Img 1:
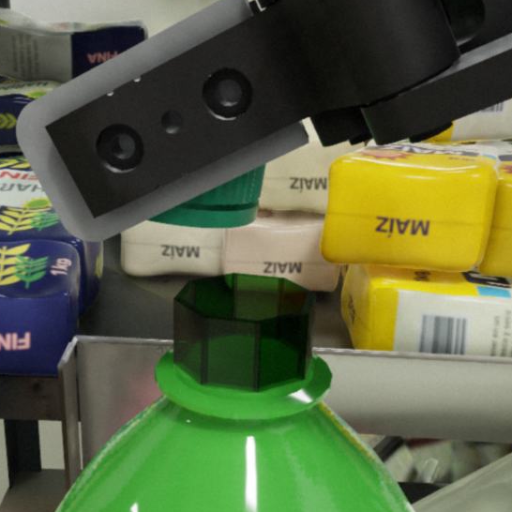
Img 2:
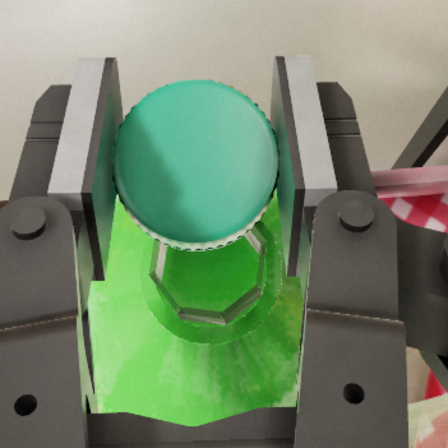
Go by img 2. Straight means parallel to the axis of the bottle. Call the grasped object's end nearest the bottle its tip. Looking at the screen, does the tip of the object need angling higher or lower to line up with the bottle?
Lower

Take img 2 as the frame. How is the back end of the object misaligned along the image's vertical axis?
Tilted down

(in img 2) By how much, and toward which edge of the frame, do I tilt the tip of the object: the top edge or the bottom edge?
8.8° toward the bottom edge

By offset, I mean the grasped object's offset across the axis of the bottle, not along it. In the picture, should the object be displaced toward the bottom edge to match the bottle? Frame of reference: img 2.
Yes

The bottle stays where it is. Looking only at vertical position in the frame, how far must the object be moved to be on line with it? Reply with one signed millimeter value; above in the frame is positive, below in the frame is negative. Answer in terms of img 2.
-14.2 mm

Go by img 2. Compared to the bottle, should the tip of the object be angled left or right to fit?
Right.

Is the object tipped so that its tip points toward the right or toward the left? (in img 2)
Its tip points toward the left.

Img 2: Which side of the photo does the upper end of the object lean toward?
The right.

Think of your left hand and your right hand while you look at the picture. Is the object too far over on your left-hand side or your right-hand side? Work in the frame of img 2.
It's too far over on the left-hand side.
